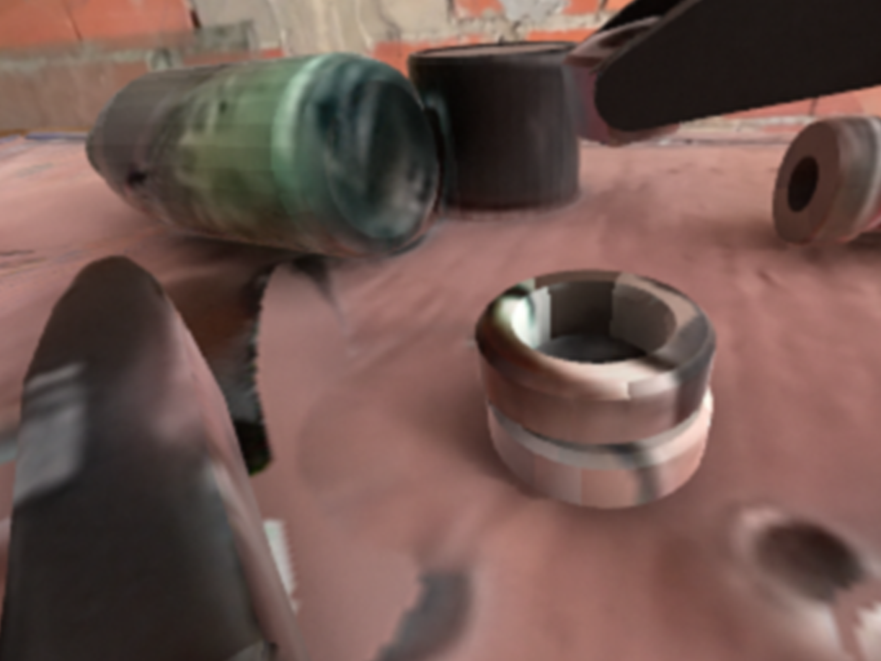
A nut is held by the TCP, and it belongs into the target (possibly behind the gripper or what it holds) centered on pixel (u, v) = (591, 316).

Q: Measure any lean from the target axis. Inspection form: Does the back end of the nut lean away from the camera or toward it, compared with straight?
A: The back end leans 9° toward the camera.
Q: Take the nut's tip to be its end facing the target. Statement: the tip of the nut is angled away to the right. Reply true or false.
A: true
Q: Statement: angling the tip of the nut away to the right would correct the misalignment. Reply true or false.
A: false
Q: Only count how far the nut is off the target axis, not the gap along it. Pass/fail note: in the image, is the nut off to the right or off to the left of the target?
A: Off to the right
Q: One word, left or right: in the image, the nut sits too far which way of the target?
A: right
